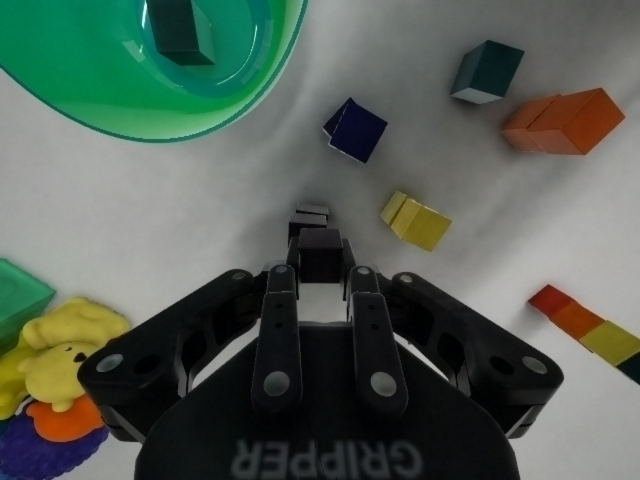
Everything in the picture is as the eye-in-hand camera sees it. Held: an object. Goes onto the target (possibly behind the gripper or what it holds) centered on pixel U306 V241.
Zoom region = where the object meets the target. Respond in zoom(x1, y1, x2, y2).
zoom(250, 160, 380, 290)
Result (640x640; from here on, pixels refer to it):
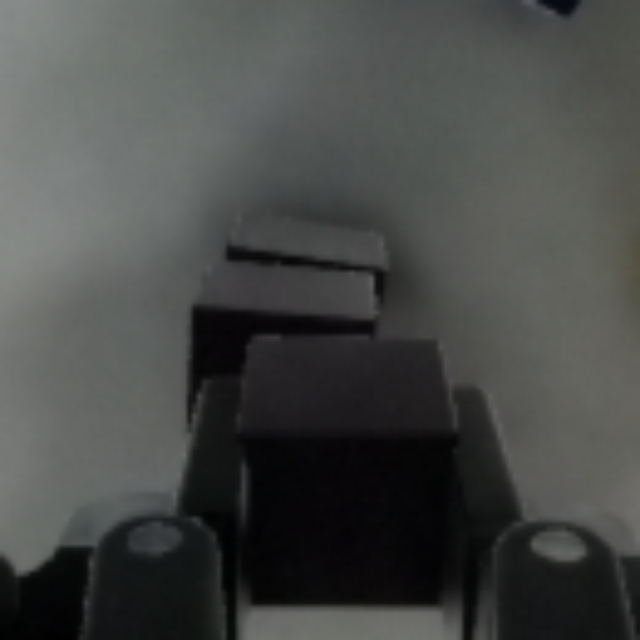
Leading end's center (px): (343, 418)
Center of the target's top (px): (278, 400)
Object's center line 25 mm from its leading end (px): (346, 523)
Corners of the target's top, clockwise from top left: (189, 305), (378, 320), (361, 490), (183, 476)
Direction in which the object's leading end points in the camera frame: [-0.01, -0.48, 0.88]
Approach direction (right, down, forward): [0.00, -0.36, 0.93]
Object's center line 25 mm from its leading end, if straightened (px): (342, 500)
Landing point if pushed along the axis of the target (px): (343, 409)
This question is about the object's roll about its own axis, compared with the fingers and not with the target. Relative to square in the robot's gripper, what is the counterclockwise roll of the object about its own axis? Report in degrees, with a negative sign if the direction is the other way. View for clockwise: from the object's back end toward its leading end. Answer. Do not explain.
1.1
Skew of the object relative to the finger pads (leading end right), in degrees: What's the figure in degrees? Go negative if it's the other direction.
0.2
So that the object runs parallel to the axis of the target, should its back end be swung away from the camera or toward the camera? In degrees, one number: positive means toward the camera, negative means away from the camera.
7.2
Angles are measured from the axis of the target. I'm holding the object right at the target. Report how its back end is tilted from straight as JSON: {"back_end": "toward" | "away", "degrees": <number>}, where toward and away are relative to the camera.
{"back_end": "away", "degrees": 7.2}
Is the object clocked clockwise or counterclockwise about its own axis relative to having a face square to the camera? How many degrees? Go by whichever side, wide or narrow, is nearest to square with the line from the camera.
Clockwise, 2.4 degrees
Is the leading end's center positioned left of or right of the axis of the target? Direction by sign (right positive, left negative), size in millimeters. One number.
9
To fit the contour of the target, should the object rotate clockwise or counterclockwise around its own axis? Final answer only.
Clockwise
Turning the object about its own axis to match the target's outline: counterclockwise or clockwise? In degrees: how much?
Clockwise, 3.8 degrees
